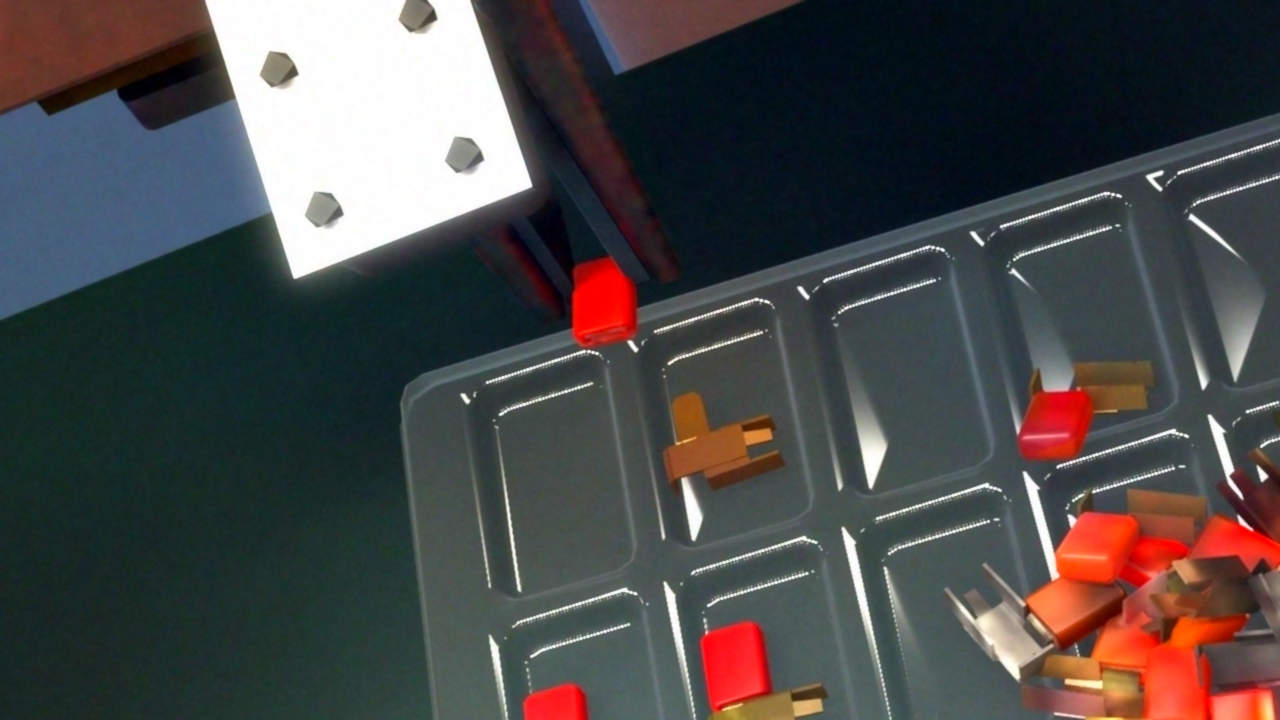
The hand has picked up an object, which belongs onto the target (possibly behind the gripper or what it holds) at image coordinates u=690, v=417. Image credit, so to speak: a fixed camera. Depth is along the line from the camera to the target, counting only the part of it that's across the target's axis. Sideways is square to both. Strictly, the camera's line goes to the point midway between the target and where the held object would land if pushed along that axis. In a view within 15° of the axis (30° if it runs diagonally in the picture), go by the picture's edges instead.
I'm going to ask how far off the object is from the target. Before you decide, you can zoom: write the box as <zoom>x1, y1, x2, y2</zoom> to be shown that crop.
<zoom>500, 240, 760, 500</zoom>
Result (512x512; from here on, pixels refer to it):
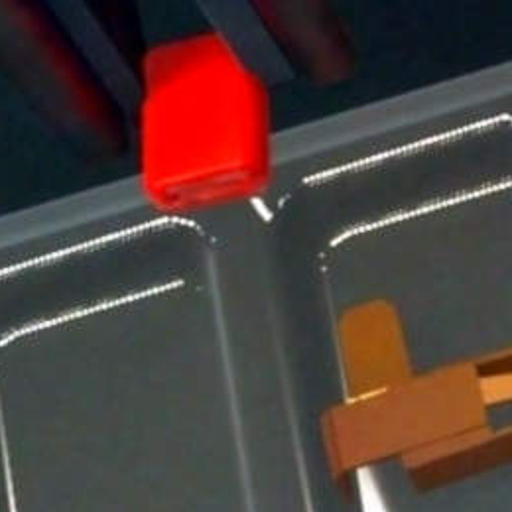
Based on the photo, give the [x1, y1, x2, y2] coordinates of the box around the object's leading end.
[158, 53, 276, 218]
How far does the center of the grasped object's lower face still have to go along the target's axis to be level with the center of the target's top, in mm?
27.2 mm
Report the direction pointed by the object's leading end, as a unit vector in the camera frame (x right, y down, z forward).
[0.33, 0.49, 0.81]
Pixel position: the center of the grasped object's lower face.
(217, 136)
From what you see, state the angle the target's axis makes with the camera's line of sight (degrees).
35.5
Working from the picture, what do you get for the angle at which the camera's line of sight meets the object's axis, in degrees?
37.2
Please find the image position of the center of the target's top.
(374, 349)
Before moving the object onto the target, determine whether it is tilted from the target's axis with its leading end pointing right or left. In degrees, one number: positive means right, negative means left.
1.7
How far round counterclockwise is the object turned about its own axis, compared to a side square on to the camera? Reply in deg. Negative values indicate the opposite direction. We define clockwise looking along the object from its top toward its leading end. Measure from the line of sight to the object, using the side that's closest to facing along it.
-26.4
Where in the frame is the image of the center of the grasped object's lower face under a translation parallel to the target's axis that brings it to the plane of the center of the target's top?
(340, 339)
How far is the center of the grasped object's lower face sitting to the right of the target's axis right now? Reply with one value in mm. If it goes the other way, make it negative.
-1.7
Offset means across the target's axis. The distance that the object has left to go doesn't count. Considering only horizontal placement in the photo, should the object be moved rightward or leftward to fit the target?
It should be moved rightward.
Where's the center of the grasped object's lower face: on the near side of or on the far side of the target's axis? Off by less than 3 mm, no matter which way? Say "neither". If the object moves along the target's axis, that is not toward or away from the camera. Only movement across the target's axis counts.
neither
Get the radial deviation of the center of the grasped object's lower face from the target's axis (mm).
2.8
